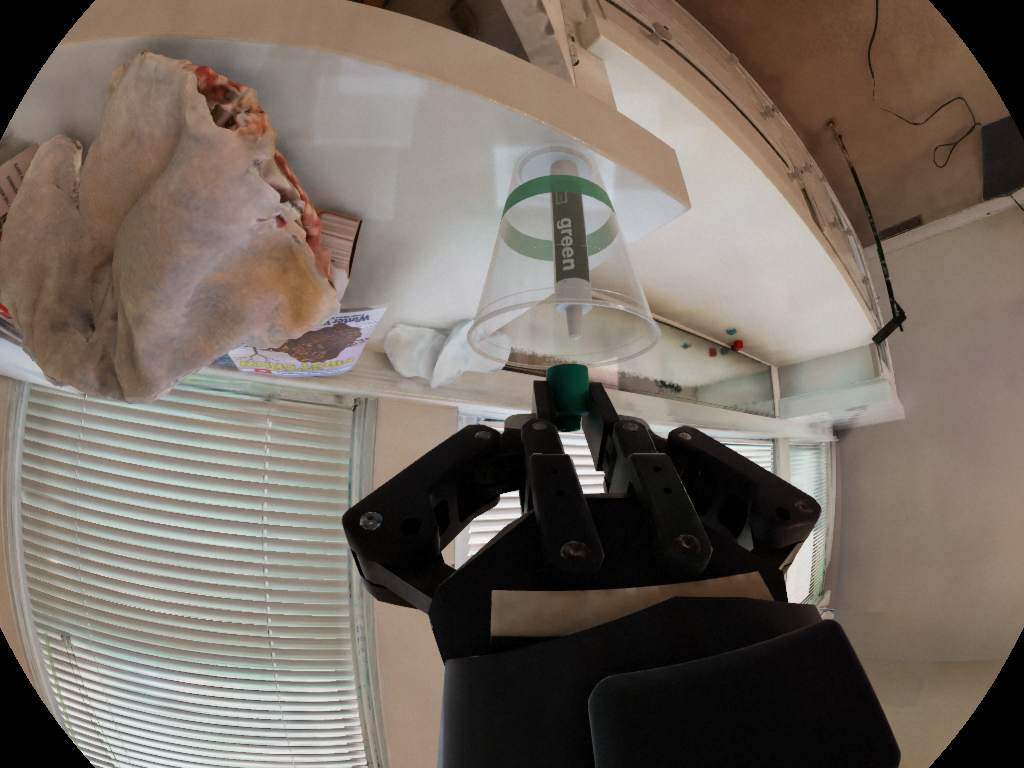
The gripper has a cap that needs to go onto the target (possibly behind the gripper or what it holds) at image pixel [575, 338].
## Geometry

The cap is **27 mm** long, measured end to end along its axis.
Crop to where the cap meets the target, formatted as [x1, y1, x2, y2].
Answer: [490, 300, 640, 450]
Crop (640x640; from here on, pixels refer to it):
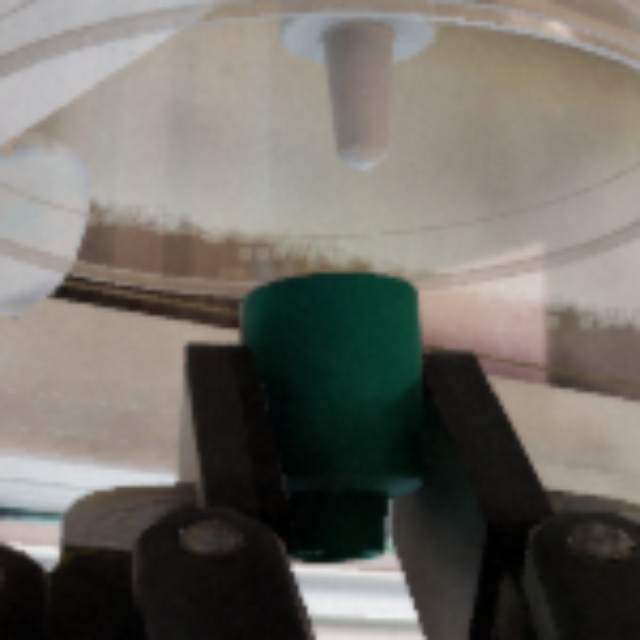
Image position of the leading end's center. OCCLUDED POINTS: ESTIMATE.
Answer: x=328, y=293
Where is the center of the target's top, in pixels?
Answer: x=363, y=165
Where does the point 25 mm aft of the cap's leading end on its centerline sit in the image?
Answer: x=332, y=535
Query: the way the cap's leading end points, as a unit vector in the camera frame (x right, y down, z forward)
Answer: [0.02, -0.97, 0.25]
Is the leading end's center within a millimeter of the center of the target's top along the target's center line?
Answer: no
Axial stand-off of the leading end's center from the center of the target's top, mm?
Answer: 16.2 mm
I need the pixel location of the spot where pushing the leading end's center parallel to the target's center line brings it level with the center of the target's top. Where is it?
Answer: x=324, y=145
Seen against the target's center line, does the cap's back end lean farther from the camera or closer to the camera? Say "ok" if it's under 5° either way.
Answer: ok
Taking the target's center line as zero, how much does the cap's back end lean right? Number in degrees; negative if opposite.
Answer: -0.1
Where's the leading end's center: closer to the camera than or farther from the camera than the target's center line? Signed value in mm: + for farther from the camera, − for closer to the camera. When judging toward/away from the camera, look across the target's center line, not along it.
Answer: -6.6
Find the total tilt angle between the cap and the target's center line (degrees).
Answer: 0.9°
